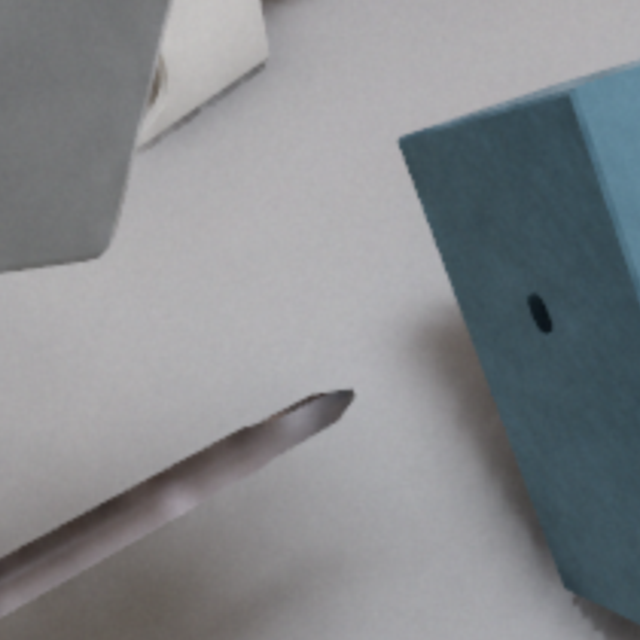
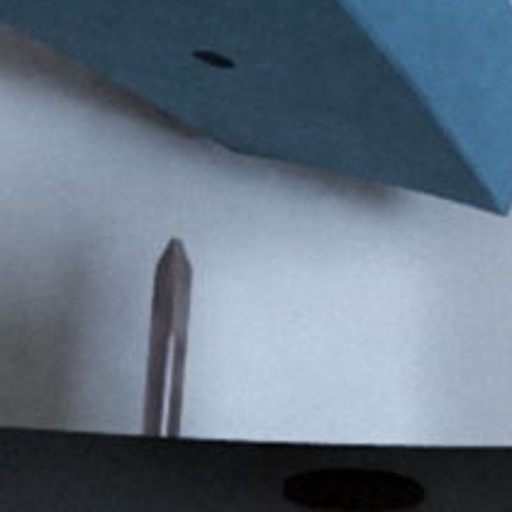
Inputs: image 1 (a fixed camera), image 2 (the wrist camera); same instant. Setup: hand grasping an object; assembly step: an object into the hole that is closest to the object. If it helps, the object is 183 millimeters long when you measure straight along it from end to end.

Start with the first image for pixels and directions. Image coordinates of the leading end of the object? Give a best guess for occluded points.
(352, 392)
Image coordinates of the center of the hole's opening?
(539, 313)
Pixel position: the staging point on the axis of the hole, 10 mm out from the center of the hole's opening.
(471, 343)
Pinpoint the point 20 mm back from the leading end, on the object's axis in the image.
(202, 476)
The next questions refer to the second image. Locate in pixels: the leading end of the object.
(176, 238)
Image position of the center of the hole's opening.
(213, 59)
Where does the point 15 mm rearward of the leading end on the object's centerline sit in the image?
(167, 348)
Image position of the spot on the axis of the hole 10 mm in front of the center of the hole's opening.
(191, 121)
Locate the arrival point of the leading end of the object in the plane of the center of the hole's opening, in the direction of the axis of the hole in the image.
(241, 57)
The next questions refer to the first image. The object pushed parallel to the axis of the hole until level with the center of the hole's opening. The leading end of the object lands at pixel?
(554, 306)
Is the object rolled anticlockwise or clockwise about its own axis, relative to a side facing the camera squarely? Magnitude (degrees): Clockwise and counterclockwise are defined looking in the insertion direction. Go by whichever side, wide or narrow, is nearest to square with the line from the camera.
Can't tell exactly from this view: probably between 24 deg clockwise and 13 deg anticlockwise. A closer look or another angle would help.
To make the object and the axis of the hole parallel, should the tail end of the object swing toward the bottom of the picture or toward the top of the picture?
up
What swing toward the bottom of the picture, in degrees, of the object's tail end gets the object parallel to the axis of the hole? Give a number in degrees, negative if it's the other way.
-6
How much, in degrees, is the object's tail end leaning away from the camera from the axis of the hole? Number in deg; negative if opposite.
-15
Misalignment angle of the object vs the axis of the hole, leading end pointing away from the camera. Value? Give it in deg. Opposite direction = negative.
15
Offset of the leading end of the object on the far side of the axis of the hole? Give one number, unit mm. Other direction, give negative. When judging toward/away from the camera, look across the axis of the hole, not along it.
-5.6
